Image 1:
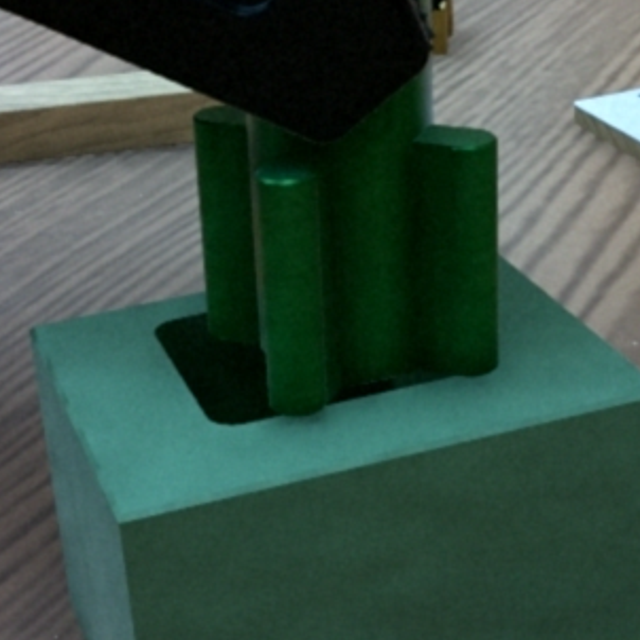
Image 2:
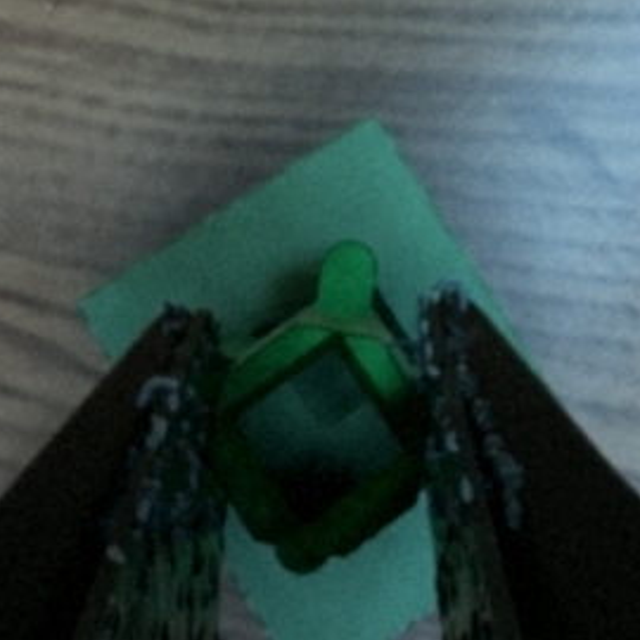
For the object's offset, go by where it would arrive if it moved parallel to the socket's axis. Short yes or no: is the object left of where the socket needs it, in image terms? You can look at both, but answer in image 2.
No
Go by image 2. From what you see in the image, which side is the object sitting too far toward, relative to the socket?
The right
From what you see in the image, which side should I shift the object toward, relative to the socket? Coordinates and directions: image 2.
The left
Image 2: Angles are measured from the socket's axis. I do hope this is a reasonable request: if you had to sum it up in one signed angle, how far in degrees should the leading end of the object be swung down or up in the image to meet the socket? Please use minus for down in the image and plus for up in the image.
+2°
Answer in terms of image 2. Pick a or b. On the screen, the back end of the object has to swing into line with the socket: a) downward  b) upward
a
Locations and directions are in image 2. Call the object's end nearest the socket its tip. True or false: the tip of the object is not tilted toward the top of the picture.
True
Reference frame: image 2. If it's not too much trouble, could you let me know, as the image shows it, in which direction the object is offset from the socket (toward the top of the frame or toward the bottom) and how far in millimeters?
Toward the top of the frame, 5.5 mm
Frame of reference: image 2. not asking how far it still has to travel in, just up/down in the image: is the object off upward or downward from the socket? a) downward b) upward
b
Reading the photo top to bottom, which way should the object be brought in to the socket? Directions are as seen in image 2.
Toward the bottom
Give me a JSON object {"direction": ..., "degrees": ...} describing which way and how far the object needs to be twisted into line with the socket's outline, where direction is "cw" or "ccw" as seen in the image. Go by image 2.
{"direction": "cw", "degrees": 3}
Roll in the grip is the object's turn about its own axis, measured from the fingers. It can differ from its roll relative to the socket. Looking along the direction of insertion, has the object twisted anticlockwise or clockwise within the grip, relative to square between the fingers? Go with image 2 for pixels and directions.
anticlockwise
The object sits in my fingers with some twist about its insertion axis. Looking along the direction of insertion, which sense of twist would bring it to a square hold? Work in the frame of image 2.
Clockwise
